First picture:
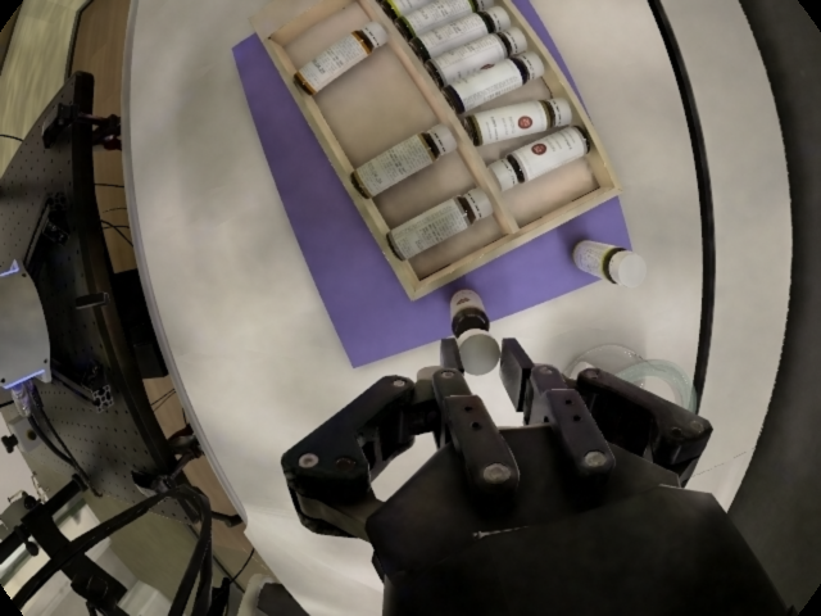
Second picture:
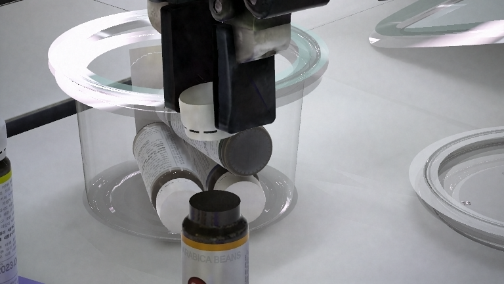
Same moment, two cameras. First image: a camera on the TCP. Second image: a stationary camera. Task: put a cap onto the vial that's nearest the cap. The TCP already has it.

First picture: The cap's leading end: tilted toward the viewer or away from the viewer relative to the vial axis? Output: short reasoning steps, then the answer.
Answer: Leading end at (474, 348)
10 mm back along its center line: (478, 353)
If it were straight, that would be at (476, 355)
The difference has a component of 1.8 px toward the viewer
At about 1.87 px/mm, that's 1.8 / 1.87 = 1.0 mm
Its back end leans asin(1.0 / 10) = 6° that way, so its leading end points away from the viewer
Answer: away
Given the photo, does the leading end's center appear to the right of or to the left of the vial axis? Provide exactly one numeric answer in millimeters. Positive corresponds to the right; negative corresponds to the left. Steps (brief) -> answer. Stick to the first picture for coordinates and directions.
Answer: Leading end at (474, 348), vial at (471, 331)
Gap along the axis ≈ 27.5 mm
Pushed straight on, it lands at (471, 330)
Its miss has a component of 0.4 px to the left
Scale that way ≈ 1.68 px/mm
Offset = 0.4 / 1.68 = 0.2 mm
Answer: -0.2
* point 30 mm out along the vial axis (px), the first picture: (475, 350)
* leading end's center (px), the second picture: (214, 128)
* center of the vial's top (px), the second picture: (214, 200)
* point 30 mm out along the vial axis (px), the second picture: (214, 121)
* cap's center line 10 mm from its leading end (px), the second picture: (210, 102)
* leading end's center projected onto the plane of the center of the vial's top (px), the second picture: (214, 201)
